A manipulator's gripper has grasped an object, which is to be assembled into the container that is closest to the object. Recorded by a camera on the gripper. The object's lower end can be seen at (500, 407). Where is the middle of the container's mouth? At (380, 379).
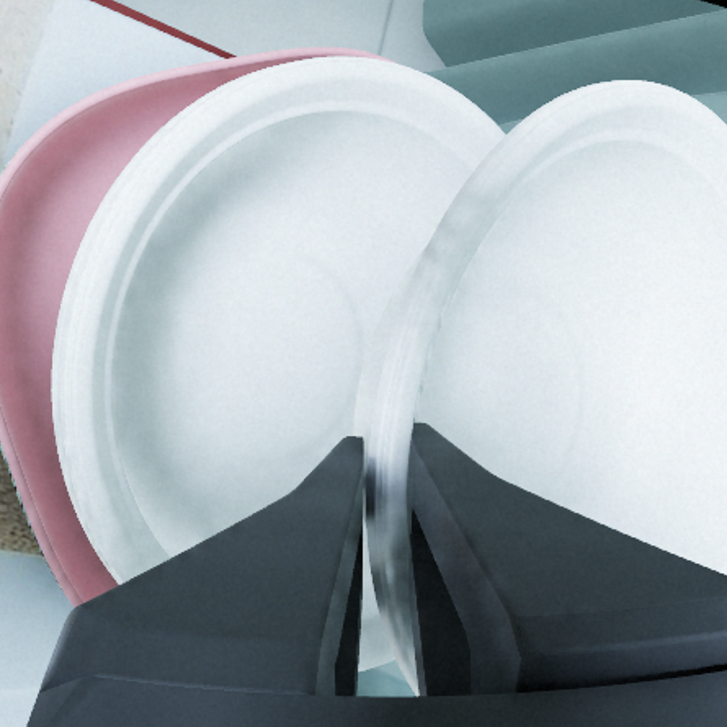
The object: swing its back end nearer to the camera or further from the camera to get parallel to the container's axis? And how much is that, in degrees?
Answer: 1° further

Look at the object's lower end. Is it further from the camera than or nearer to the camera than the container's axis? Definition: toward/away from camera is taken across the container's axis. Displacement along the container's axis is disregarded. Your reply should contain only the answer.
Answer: Further

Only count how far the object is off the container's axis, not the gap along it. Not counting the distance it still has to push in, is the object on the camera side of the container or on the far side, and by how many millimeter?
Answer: On the far side, 28.4 mm.

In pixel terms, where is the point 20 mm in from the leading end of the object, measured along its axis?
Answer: (568, 419)

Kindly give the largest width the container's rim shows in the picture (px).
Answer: 585

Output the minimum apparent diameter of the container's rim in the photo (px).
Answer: 470

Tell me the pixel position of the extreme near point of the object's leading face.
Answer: (365, 382)

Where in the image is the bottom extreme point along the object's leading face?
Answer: (466, 572)

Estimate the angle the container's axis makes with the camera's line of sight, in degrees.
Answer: 40

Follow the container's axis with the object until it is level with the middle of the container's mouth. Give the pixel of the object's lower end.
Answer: (471, 402)

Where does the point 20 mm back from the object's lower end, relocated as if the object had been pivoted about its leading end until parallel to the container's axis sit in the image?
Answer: (569, 418)
